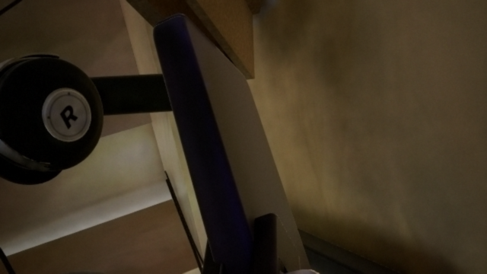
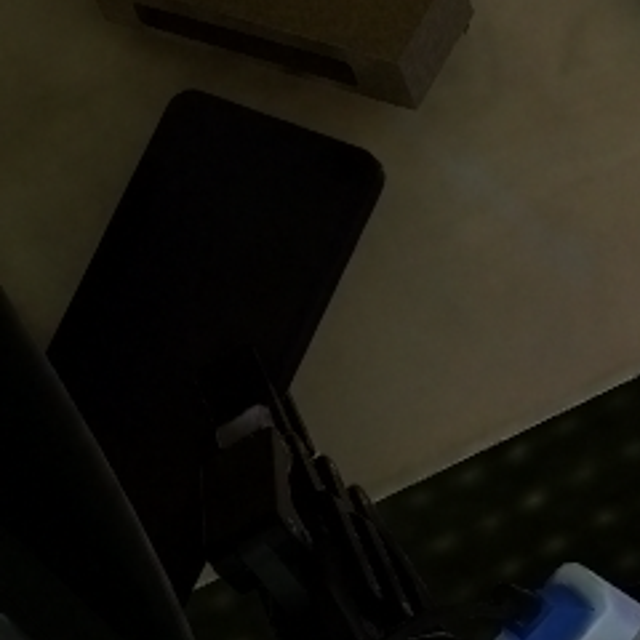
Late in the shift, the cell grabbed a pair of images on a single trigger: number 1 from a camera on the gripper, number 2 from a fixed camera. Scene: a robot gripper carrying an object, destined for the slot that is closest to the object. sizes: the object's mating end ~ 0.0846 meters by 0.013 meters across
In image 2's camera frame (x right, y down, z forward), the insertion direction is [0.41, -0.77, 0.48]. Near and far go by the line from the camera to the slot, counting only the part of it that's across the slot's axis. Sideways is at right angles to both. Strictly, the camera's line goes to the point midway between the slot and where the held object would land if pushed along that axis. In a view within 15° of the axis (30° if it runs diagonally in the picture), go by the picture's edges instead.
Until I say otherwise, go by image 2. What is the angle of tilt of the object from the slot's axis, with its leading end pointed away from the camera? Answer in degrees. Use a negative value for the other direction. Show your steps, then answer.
If it were straight, the object would be seen about 65° from end-on
It's seen about 80° from end-on
Its rear end leans 80 - 65 = 15° away from the camera, so its leading end points toward the camera
Final answer: -15

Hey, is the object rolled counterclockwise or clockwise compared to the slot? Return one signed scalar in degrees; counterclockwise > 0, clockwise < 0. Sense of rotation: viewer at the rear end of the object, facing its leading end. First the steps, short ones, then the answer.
Across its leading end, its midline runs from (192, 88) to (380, 156)
Matched to the slot, that would run from (191, 87) to (380, 156)
So it's rolled about 1° counterclockwise
Final answer: 1

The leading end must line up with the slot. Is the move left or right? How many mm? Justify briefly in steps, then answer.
Leading end at (285, 122), slot at (244, 43)
Gap along the axis ≈ 18.0 mm
Pushed straight in, it lands at (310, 80)
Its miss has a component of 75.4 px right
Scale that way ≈ 3.0 px/mm
Offset = 75.4 / 3.0 = 25.1 mm
Final answer: Left, 25.1 mm

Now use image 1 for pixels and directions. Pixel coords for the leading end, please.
(206, 51)

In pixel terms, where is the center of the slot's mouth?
(199, 39)

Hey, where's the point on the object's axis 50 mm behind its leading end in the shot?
(240, 162)

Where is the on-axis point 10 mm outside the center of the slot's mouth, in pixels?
(199, 58)

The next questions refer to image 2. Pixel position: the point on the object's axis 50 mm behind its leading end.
(220, 256)

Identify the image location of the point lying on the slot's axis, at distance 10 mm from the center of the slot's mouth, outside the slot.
(230, 66)

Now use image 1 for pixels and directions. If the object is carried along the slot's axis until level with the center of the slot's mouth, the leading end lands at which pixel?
(205, 13)
